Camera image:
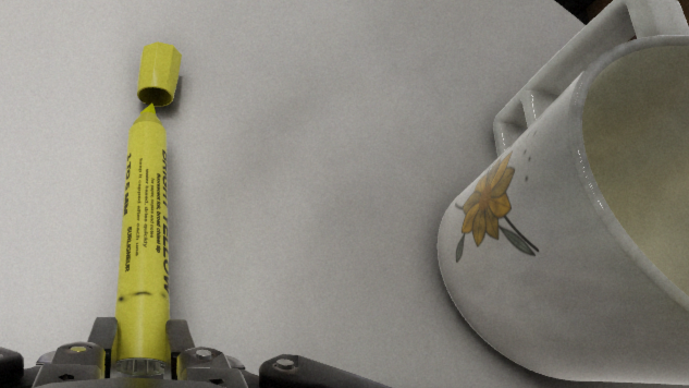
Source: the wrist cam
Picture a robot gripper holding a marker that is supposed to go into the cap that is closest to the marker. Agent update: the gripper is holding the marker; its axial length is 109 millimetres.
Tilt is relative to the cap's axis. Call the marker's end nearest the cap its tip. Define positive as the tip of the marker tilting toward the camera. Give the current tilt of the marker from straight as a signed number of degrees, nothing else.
-11.4
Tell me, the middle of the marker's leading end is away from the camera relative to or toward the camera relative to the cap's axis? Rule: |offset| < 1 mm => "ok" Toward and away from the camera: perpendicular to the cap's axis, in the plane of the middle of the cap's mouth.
ok
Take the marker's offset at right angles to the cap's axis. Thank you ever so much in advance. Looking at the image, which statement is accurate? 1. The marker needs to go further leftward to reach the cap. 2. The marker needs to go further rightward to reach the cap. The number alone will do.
2
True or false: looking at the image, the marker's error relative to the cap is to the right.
False
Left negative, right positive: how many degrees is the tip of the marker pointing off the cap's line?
-5.3°
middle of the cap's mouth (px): (155, 96)
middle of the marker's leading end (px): (149, 105)
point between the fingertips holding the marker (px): (140, 350)
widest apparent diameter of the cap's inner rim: 33 px
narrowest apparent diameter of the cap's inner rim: 18 px
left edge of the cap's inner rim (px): (138, 94)
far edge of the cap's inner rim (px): (153, 105)
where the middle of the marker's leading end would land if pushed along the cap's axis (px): (150, 96)
